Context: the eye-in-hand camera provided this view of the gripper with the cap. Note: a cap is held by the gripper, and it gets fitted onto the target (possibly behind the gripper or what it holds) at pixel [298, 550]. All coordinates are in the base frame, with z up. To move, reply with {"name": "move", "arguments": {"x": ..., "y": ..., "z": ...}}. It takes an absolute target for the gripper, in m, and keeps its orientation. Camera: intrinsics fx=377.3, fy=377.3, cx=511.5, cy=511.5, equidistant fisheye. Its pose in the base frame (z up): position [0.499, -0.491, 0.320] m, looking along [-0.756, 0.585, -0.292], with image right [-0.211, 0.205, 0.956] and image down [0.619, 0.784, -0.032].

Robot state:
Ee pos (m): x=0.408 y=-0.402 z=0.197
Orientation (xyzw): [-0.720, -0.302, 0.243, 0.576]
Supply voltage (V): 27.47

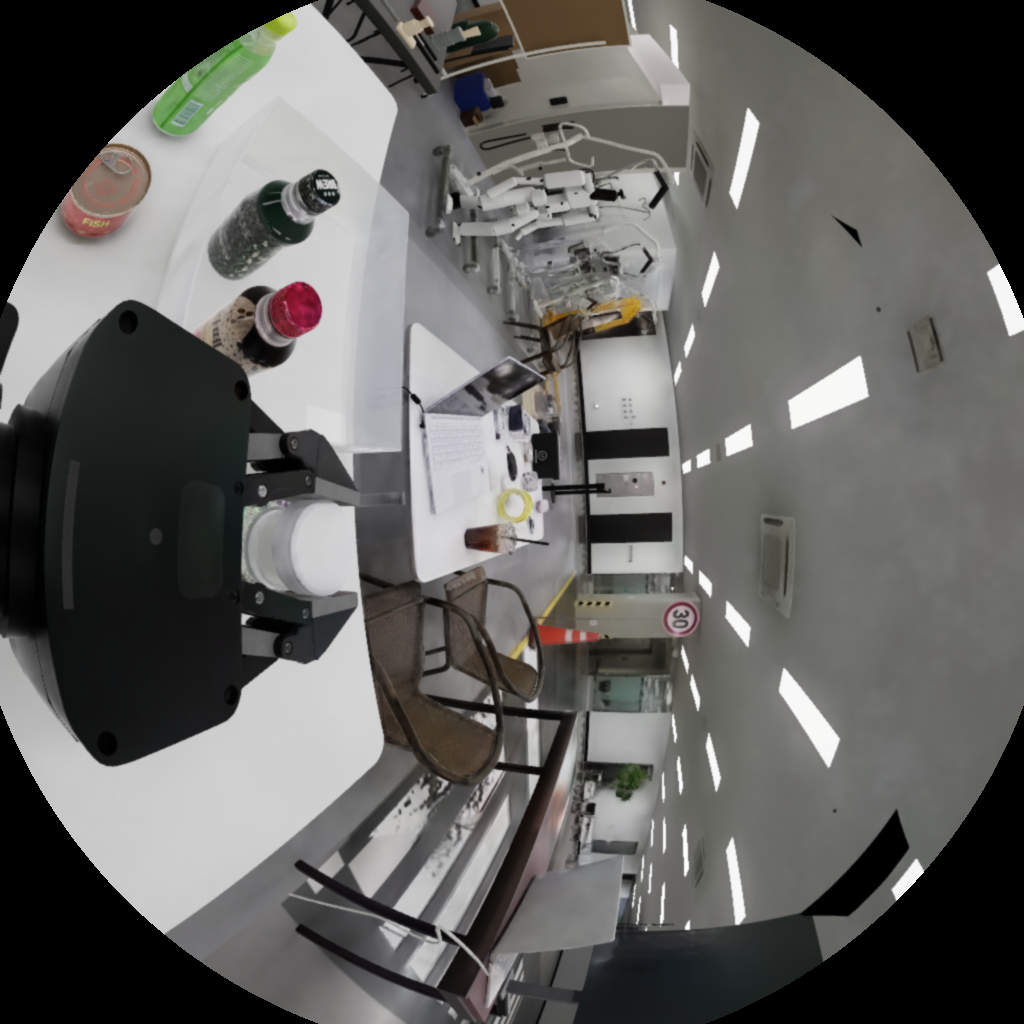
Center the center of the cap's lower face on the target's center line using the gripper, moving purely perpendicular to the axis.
{"name": "move", "arguments": {"x": 0.401, "y": -0.393, "z": 0.197}}

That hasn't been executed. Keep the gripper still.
{"name": "move", "arguments": {"x": 0.408, "y": -0.402, "z": 0.197}}
